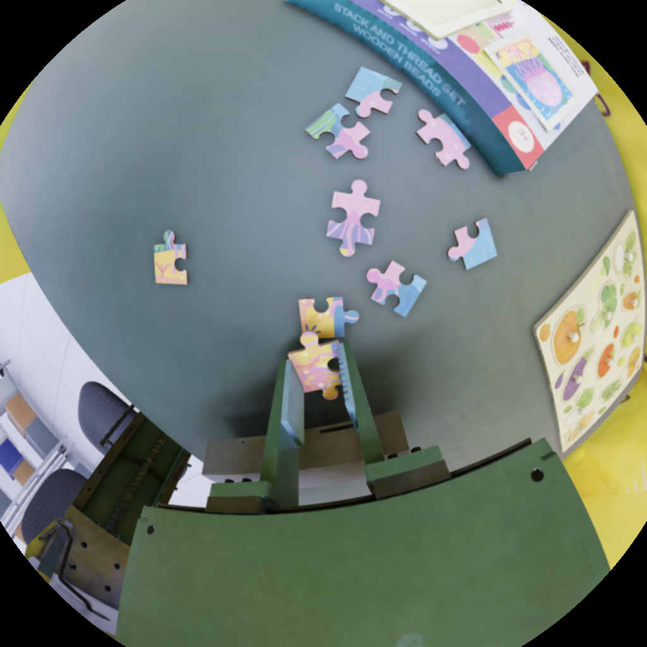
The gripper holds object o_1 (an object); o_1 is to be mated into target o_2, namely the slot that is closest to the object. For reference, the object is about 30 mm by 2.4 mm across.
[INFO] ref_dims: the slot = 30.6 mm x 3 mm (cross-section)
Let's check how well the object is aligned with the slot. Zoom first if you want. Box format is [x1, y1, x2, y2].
[290, 290, 440, 440]
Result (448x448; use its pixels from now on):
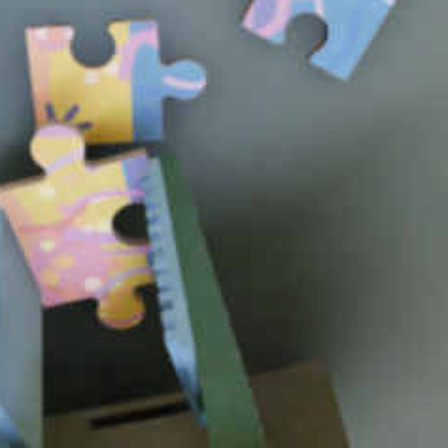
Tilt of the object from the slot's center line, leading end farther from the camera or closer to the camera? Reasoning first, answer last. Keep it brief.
If it were straight, the object would be seen about 36° from end-on
It's seen about 49° from end-on
Its rear end leans 49 - 36 = 13° farther from the camera, so its leading end points closer to the camera
So: Closer
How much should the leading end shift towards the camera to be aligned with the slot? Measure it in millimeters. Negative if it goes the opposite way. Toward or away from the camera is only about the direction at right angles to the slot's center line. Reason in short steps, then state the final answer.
Leading end at (127, 324), slot at (152, 412)
Gap along the axis ≈ 23.4 mm
Pushed straight in, it lands at (150, 375)
Its miss has a component of 34.8 px farther from the camera
Scale that way ≈ 3.62 px/mm
Offset = 34.8 / 3.62 = 9.6 mm
So: 9.6
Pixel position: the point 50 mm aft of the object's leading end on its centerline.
(51, 129)
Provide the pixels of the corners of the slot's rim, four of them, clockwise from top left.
(88, 419), (216, 393), (218, 404), (89, 430)
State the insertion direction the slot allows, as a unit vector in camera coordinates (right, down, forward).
[0.26, 0.74, 0.62]
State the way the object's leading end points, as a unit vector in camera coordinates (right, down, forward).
[0.29, 0.86, 0.43]
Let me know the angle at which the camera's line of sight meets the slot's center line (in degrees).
29 degrees
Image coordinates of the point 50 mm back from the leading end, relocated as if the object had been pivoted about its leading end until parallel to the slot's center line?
(56, 165)
